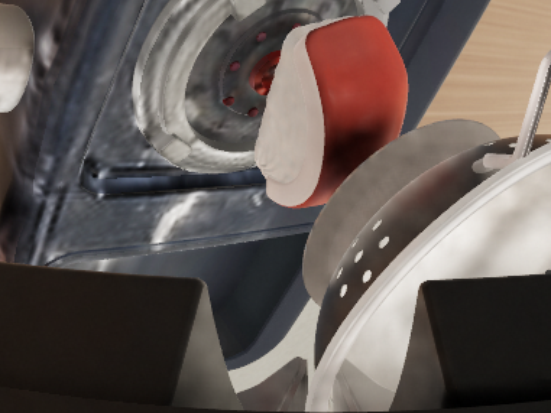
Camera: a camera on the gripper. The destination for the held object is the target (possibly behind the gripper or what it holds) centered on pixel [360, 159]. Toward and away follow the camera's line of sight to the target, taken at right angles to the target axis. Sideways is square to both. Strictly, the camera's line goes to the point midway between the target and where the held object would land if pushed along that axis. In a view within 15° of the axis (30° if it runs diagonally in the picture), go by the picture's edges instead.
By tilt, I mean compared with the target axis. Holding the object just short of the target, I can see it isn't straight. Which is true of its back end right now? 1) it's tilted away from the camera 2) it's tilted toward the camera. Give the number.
2
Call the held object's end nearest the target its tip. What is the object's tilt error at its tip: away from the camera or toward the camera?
The tip is off by 11° away from the camera.
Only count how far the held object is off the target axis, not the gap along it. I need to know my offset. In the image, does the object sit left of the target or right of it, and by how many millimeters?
Left of it, 1.9 mm
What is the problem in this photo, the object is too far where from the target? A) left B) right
A
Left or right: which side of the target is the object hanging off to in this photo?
left
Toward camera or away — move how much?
3.6 mm toward the camera.
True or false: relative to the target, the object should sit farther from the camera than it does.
False
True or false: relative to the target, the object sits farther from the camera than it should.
True
